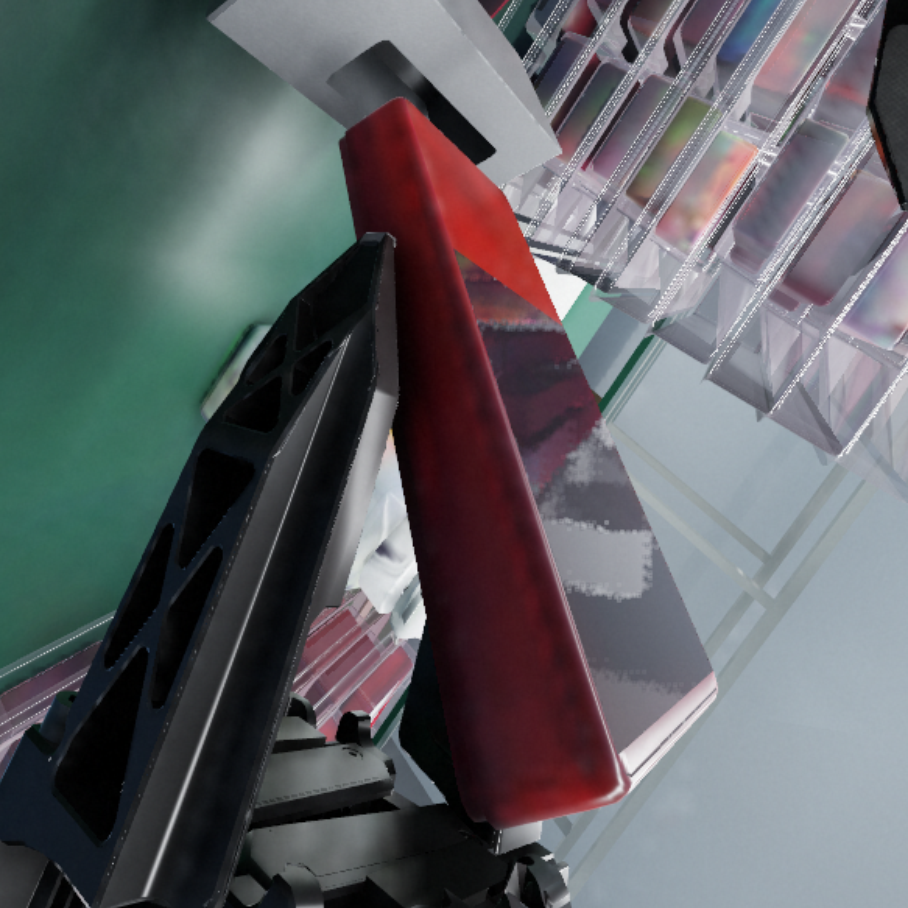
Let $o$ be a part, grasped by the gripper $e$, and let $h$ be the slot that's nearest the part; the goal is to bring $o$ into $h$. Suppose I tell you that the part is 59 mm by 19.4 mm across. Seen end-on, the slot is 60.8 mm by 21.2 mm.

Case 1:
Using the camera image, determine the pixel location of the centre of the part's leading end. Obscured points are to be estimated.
(430, 164)
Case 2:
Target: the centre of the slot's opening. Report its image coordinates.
(419, 120)
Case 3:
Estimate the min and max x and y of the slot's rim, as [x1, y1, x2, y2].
[323, 36, 499, 182]
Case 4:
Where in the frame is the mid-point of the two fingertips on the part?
(466, 317)
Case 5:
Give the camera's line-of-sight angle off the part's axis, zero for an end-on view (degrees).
50°
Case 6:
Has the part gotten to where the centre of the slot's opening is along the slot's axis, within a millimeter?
No
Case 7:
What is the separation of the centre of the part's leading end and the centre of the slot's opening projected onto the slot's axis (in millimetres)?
18 mm
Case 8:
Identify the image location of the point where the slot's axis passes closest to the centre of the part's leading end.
(429, 164)
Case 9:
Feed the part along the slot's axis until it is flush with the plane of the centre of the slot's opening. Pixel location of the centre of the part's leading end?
(419, 120)
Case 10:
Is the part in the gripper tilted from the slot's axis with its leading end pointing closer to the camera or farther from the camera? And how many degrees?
0°
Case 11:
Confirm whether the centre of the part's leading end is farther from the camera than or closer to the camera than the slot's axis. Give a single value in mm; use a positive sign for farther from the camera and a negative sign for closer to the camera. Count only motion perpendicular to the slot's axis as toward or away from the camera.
0
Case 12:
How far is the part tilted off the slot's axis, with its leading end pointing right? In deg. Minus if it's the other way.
-4
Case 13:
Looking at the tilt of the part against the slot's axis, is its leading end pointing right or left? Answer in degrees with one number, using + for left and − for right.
4
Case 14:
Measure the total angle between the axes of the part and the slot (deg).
4°
